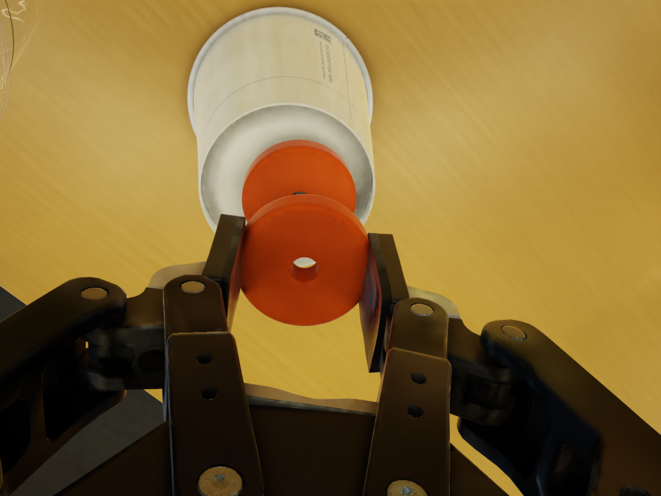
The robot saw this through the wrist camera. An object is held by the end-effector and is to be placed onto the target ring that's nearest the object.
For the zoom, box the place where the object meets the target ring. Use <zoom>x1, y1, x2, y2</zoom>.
<zoom>170, 30, 460, 320</zoom>
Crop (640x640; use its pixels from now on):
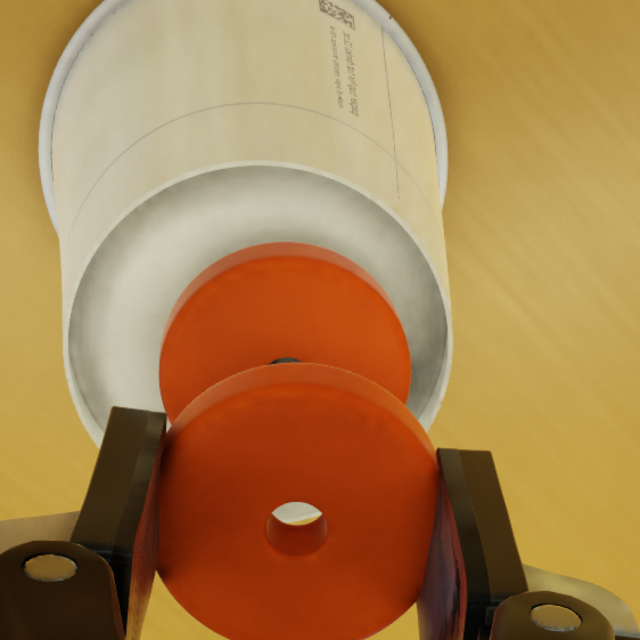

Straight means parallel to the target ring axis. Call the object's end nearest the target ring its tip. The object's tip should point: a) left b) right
a

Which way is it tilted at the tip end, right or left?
right

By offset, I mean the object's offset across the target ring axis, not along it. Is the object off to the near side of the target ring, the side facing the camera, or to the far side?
far

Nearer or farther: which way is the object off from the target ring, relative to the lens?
Farther

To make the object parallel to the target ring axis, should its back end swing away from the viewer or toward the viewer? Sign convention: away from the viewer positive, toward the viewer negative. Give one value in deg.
1.1
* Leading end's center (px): (297, 494)
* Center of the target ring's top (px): (286, 382)
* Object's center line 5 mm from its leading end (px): (297, 512)
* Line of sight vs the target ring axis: 23.5°
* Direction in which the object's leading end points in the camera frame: [-0.03, -0.45, 0.89]
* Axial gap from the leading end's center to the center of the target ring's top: 31.7 mm
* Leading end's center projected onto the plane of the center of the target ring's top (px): (286, 394)
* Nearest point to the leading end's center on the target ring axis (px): (297, 480)
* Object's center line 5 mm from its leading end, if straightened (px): (299, 512)
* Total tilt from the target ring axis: 3.5°
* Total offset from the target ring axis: 1.9 mm
